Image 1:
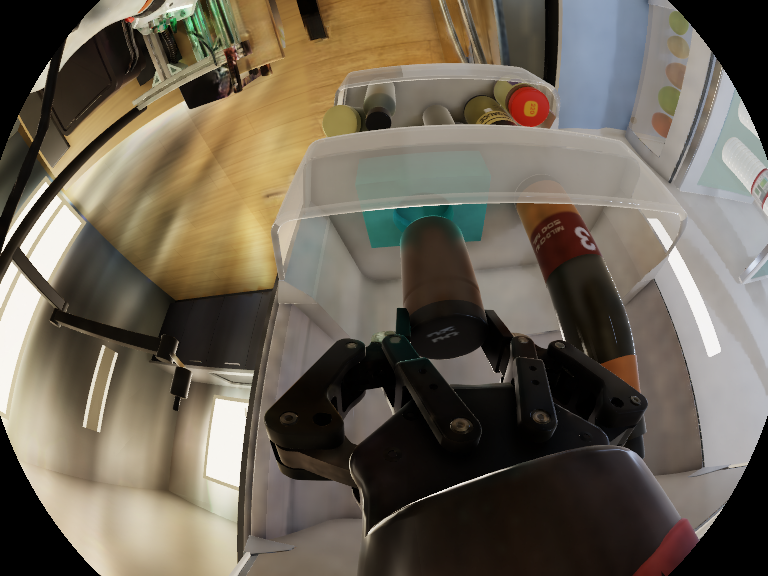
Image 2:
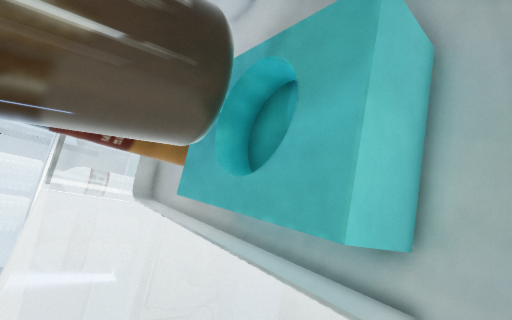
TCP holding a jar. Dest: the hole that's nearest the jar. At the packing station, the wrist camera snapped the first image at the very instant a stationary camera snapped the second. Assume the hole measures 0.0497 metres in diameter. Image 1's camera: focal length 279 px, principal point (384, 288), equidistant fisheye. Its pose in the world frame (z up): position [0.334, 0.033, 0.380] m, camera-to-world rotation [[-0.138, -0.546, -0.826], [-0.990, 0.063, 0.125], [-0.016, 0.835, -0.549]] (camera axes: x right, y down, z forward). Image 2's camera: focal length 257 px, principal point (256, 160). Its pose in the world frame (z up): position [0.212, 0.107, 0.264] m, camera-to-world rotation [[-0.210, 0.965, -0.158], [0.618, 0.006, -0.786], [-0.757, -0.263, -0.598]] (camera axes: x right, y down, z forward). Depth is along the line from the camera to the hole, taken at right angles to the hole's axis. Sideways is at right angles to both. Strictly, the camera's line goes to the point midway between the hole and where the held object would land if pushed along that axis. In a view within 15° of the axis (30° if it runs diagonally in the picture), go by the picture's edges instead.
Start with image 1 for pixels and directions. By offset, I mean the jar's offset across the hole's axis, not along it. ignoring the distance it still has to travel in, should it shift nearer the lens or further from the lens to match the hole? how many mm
nearer the lens, 6 mm

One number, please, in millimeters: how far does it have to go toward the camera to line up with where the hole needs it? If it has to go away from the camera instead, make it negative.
+6 mm

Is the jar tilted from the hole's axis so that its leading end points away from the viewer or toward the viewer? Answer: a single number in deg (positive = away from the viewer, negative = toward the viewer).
9

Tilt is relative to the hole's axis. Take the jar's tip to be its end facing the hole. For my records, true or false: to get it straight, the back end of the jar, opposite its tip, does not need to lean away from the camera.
False

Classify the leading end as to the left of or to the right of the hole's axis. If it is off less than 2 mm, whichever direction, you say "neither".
right

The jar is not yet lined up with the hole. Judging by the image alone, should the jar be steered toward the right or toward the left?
Toward the left

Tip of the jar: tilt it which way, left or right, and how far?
2° to the right

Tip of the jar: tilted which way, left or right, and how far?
2° to the left
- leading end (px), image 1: (430, 239)
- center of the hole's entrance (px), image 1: (423, 216)
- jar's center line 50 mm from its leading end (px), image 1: (439, 286)
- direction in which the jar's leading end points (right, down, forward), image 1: [0.01, -0.74, 0.68]
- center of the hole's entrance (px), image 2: (249, 115)
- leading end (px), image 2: (203, 81)
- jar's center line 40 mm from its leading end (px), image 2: (69, 39)
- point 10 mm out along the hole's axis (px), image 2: (228, 105)
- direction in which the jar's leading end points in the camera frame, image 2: [0.80, 0.11, 0.59]
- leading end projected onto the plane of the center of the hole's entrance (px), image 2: (246, 103)
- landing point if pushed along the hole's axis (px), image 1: (428, 221)

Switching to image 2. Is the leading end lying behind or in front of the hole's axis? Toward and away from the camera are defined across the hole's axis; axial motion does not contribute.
behind

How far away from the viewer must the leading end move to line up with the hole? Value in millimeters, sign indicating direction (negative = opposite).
-6
